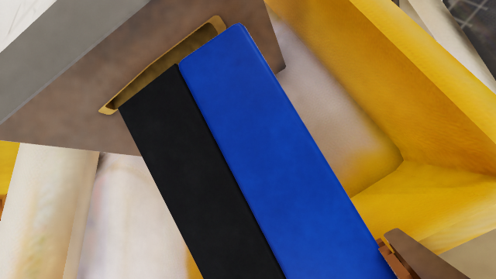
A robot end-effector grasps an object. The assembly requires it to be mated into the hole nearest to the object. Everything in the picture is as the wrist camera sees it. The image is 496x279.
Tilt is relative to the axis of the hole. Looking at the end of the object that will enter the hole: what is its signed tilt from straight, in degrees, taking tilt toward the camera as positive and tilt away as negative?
9°
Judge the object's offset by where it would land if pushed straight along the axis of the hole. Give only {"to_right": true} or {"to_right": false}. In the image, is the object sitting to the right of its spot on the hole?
{"to_right": true}
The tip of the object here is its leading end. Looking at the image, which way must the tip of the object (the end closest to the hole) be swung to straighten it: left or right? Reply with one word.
right
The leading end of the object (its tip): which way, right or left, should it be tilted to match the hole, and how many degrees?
Right, 3°
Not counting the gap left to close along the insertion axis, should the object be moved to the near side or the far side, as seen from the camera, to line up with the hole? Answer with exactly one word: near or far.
far
